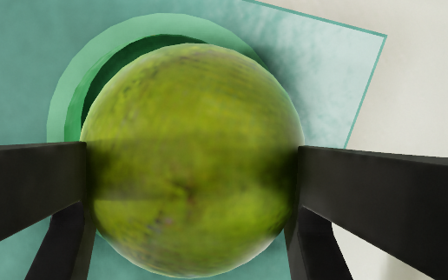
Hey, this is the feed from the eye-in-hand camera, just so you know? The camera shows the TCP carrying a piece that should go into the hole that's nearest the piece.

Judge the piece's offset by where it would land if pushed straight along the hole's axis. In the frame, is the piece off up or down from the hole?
down
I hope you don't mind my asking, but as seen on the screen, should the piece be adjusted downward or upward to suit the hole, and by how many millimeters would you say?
Upward, 1.1 mm
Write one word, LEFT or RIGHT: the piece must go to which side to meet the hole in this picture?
LEFT
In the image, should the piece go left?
Yes
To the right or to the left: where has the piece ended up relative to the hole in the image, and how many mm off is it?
To the right, 6.3 mm
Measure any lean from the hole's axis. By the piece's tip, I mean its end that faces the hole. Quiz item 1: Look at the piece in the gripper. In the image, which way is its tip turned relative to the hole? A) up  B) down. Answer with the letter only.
A
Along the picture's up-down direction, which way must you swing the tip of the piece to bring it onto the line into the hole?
Downward
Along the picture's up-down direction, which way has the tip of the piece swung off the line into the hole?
Upward
